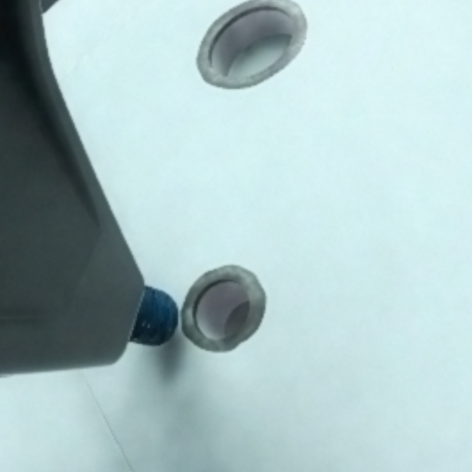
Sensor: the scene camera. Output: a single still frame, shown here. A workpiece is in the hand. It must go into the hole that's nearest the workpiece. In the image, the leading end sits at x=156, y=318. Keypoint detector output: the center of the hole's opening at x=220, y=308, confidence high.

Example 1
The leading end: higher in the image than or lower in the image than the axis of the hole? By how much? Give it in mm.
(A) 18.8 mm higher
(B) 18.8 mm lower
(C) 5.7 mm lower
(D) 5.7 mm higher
C
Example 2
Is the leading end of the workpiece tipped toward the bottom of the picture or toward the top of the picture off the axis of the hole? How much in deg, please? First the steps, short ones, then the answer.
Leading end at x=156, y=318
10 mm back along its center line: x=114, y=306
If it were straight, that would be at x=113, y=295
The difference has a component of 9.0 px toward the bottom of the picture
At about 7.68 px/mm, that's 9.0 / 7.68 = 1.2 mm
Its tail end leans asin(1.2 / 10) = 7° that way, so its leading end points toward the top of the picture
=> up, 7°
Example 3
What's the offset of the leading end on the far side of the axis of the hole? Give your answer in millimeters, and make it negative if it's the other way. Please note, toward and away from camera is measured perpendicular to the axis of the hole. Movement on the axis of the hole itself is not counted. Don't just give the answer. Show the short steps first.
Leading end at x=156, y=318, hole at x=220, y=308
Gap along the axis ≈ 3.1 mm
Pushed straight in, it lands at x=167, y=324
Its miss has a component of 37.8 px further from the camera
Scale that way ≈ 5.85 px/mm
Offset = 37.8 / 5.85 = 6.5 mm
=> 6.5
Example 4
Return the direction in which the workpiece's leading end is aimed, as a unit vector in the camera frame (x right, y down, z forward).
[0.39, 0.46, 0.80]
